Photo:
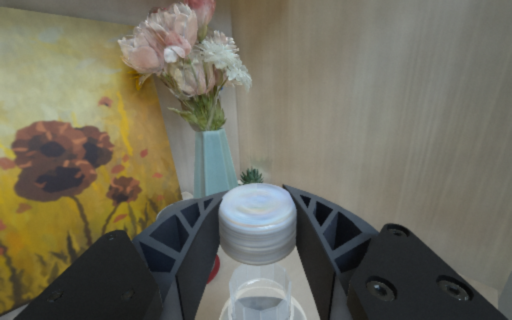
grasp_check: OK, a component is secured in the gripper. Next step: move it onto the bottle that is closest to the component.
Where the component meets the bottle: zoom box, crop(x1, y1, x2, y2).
crop(140, 130, 330, 320)
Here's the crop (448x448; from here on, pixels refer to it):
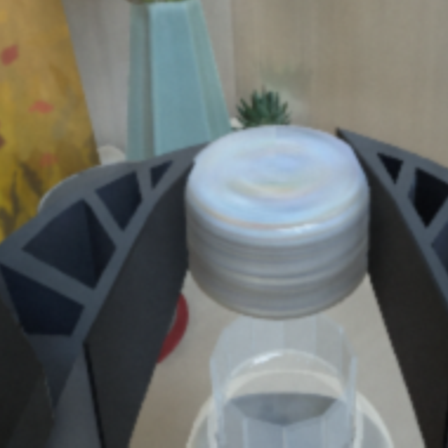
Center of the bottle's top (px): (282, 358)
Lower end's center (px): (278, 244)
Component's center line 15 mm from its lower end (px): (277, 189)
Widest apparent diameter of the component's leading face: 185 px
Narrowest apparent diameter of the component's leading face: 132 px
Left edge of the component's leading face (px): (187, 247)
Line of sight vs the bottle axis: 41 deg
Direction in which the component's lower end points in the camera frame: [0.02, 0.92, 0.39]
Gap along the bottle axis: 31 mm
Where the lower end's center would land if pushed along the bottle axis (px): (282, 349)

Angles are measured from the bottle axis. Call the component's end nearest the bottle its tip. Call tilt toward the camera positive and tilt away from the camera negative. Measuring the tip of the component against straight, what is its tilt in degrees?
-4°

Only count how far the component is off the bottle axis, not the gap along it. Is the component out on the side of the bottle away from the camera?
Yes

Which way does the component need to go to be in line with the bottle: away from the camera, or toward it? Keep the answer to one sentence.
It needs to go toward the camera.
